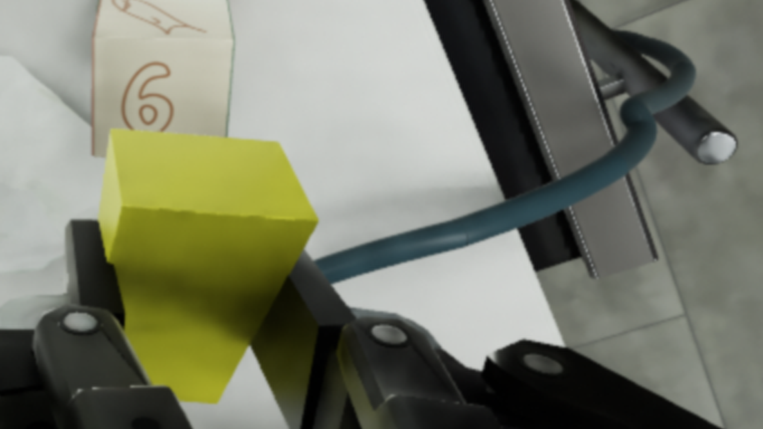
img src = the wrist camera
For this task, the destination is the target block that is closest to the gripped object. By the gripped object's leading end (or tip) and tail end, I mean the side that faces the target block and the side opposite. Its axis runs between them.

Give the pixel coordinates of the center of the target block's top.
(160, 101)
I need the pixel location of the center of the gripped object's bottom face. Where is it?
(168, 276)
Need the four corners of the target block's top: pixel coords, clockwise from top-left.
(90, 36), (236, 39), (226, 163), (90, 158)
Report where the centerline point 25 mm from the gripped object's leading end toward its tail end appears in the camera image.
(186, 364)
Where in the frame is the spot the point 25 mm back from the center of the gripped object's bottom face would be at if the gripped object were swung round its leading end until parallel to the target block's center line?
(167, 366)
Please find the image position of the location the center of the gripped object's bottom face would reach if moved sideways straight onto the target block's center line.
(157, 199)
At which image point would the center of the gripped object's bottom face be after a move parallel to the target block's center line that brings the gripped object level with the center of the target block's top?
(168, 169)
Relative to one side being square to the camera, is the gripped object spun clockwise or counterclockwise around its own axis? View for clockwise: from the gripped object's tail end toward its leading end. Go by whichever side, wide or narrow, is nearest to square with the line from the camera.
clockwise
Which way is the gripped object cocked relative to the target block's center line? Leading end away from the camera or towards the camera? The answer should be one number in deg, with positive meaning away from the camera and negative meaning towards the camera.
0.7
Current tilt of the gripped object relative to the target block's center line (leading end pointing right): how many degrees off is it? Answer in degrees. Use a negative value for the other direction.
-6.9
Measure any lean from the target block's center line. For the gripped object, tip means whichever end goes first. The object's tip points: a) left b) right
a
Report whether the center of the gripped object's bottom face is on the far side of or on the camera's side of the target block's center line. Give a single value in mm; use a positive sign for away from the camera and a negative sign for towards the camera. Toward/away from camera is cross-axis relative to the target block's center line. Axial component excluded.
17
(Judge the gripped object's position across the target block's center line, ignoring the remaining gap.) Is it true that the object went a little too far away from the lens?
Yes
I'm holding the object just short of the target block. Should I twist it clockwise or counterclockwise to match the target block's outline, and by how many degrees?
Counterclockwise, 6.5 degrees.
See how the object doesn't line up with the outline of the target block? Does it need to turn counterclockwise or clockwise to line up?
counterclockwise
